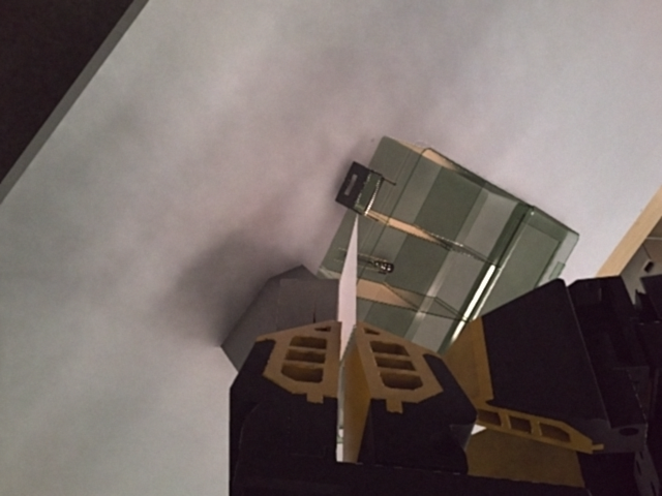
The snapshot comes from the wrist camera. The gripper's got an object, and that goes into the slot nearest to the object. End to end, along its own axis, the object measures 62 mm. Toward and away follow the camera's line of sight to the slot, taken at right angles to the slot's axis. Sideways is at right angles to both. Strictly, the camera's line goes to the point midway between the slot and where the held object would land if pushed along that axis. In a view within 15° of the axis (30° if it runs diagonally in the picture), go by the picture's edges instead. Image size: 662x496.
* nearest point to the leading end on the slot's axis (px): x=304, y=312
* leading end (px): x=339, y=327
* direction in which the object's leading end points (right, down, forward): [-0.08, 0.45, 0.89]
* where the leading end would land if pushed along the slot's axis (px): x=346, y=351
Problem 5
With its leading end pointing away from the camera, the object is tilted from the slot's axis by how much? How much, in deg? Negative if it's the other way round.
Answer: 7
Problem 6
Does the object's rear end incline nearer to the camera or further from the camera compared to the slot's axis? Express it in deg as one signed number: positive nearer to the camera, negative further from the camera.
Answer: 7
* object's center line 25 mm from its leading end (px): x=345, y=306
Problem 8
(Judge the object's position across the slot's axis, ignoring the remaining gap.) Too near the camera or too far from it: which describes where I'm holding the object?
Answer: Too near the camera.
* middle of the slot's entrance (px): x=315, y=337
